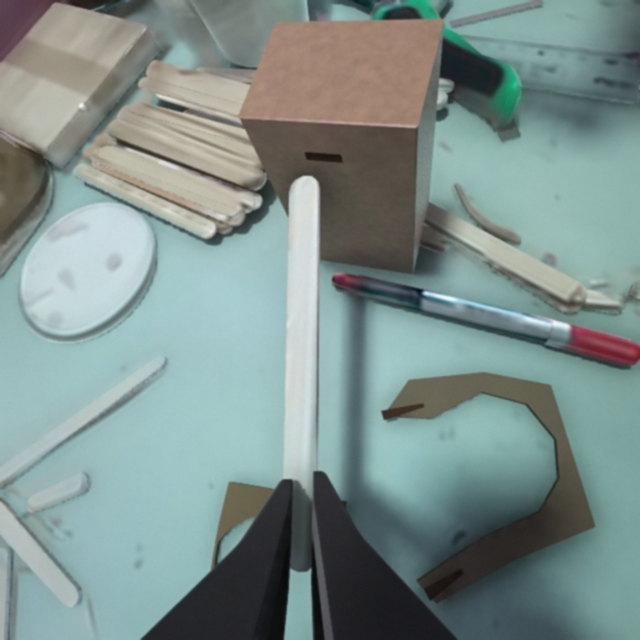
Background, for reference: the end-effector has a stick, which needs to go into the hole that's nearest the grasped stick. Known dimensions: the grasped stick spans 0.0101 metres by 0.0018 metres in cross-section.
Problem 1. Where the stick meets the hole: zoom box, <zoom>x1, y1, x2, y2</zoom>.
<zoom>230, 120, 430, 320</zoom>
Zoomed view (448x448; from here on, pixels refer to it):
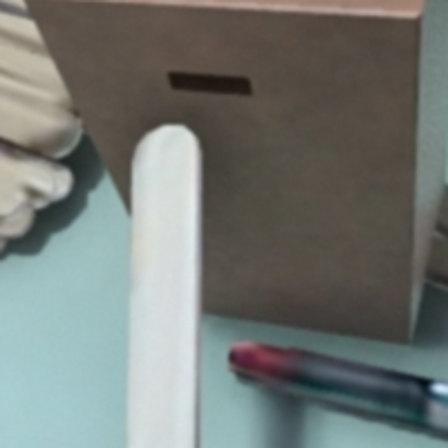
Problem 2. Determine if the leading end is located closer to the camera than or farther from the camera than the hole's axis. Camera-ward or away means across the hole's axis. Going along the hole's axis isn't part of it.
Farther
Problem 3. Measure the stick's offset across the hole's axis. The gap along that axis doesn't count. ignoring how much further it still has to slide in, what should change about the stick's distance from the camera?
make it closer
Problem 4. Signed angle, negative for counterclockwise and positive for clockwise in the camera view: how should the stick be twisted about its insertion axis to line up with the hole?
11°
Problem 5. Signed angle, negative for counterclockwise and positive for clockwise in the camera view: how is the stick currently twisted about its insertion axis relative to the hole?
-11°
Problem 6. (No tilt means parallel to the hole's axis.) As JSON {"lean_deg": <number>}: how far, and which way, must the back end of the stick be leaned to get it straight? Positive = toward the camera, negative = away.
{"lean_deg": 3}
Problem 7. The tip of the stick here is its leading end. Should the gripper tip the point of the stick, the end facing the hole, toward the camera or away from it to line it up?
Away from it
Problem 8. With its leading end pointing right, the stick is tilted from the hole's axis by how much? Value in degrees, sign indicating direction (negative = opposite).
-16
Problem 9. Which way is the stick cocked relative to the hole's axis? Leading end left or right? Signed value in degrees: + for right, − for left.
-16
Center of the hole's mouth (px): (209, 83)
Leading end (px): (166, 128)
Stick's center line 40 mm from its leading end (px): (162, 406)
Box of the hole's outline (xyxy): [165, 71, 253, 96]
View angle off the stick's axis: 60°
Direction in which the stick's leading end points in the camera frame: [0.01, -0.98, 0.18]
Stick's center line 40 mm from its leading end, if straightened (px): (81, 387)
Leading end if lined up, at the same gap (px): (199, 115)
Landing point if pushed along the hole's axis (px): (176, 97)
